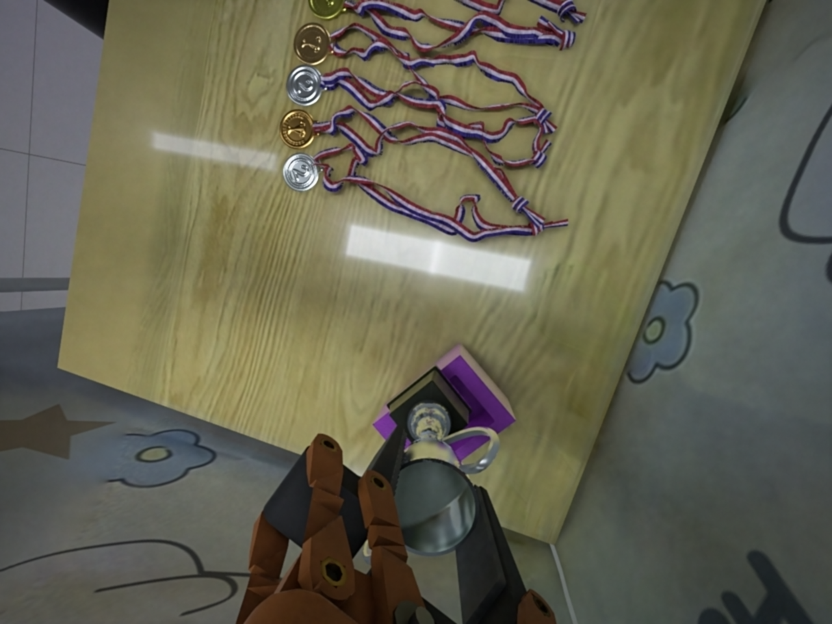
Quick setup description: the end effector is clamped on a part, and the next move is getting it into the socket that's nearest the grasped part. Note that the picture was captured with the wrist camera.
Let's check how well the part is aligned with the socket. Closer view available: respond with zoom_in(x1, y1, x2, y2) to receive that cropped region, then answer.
zoom_in(290, 290, 600, 600)
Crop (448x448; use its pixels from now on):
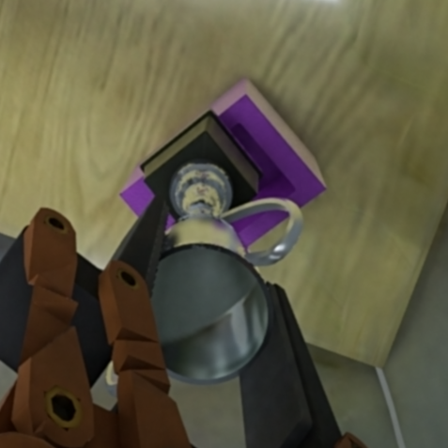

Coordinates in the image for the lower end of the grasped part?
[201, 167]

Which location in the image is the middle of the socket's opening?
[231, 184]

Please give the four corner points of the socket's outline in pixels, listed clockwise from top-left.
[167, 178], [239, 121], [297, 189], [222, 244]

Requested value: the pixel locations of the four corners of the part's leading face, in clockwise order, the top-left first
[140, 162], [210, 106], [263, 171], [192, 227]

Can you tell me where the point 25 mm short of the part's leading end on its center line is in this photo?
[200, 181]

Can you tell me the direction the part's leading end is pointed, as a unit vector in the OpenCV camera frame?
[0.06, -0.02, 1.00]

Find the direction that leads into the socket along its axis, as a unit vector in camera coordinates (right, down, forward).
[0.13, -0.10, 0.99]

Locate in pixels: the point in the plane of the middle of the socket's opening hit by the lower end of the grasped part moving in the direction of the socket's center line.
[203, 156]

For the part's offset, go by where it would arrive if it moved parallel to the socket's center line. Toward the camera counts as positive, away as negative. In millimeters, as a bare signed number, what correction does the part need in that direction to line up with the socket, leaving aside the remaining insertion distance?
-14.0

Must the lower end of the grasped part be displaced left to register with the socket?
No

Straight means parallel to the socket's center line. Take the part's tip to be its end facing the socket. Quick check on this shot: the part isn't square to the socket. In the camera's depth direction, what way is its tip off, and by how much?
Away from the camera, 5°

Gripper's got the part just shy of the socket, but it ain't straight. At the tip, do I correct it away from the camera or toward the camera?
Toward

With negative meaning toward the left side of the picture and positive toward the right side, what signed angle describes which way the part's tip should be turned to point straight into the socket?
+3°

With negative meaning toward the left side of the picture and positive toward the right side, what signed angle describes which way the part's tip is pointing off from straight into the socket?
-3°

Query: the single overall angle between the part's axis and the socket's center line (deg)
6°
